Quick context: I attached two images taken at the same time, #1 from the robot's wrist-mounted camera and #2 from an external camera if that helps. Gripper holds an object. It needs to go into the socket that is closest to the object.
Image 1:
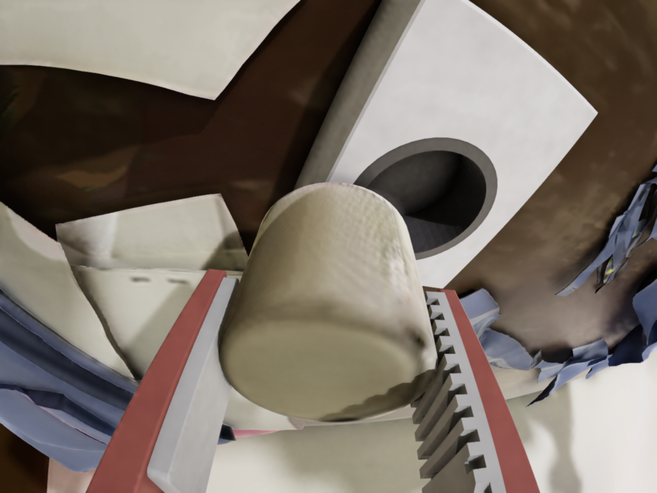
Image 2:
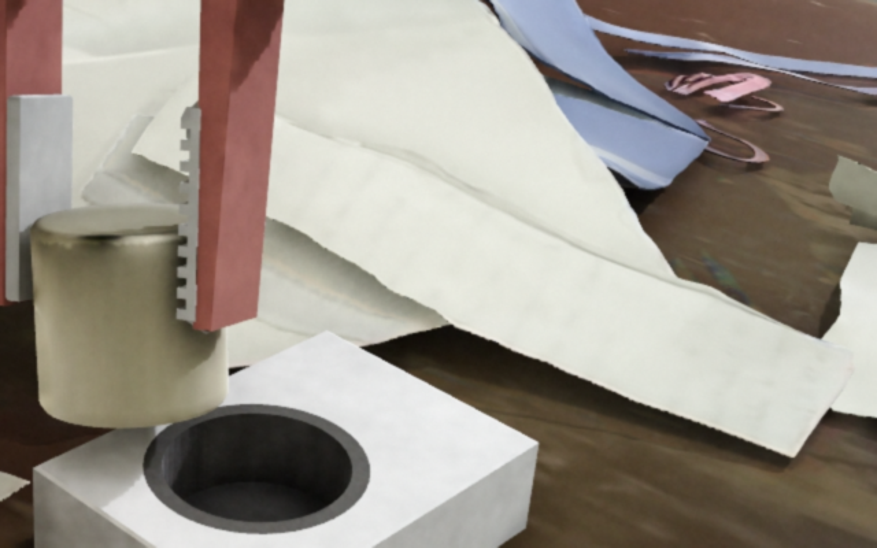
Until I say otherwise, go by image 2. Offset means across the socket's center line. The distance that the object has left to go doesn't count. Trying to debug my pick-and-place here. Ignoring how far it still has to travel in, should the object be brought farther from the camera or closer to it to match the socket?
Closer

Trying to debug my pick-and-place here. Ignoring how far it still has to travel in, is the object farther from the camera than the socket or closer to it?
Farther

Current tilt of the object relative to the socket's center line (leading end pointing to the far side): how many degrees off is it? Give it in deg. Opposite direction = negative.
-14

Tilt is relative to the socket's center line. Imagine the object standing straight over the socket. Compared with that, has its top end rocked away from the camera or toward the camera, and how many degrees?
Away from the camera, 14 degrees.

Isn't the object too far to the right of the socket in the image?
No

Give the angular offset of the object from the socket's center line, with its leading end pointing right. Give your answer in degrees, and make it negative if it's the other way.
4
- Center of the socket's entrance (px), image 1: (424, 209)
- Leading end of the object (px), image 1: (333, 248)
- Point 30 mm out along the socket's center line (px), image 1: (462, 300)
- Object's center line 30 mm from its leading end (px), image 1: (328, 347)
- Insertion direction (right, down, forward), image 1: [-0.12, -0.75, 0.65]
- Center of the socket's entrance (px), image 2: (257, 465)
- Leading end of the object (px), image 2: (135, 400)
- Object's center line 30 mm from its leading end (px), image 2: (129, 257)
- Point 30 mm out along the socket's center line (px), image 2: (265, 338)
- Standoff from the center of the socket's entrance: 9 mm
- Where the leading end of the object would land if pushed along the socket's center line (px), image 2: (134, 438)
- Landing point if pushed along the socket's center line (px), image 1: (329, 221)

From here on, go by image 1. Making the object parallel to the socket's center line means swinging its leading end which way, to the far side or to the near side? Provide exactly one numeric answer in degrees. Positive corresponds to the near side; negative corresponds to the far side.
14
